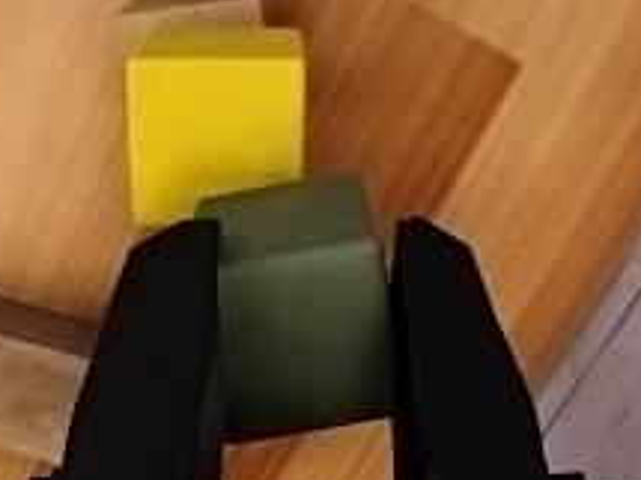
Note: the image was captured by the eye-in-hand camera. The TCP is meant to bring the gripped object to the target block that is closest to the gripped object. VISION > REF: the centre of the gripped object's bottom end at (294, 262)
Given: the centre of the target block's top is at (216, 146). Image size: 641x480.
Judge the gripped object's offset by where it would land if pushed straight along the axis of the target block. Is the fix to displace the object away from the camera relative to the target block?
No
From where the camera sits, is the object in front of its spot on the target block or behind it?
behind
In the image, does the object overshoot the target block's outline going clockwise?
No.
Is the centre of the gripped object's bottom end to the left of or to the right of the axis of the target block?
right
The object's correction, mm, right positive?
-14 mm
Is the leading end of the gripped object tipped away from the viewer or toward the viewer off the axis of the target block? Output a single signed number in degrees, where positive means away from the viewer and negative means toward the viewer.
-2
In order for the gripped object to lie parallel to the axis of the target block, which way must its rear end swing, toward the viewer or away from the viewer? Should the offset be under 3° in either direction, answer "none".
none
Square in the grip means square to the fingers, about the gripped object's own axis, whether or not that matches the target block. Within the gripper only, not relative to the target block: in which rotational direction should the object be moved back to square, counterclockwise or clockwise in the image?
Clockwise
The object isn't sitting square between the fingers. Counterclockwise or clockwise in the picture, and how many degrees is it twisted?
Counterclockwise, 10°
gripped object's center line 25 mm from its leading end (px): (298, 342)
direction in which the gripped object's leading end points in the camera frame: [-0.01, -0.43, 0.90]
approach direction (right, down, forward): [-0.01, -0.39, 0.92]
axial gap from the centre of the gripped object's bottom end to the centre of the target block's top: 4 mm
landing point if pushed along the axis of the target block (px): (294, 254)
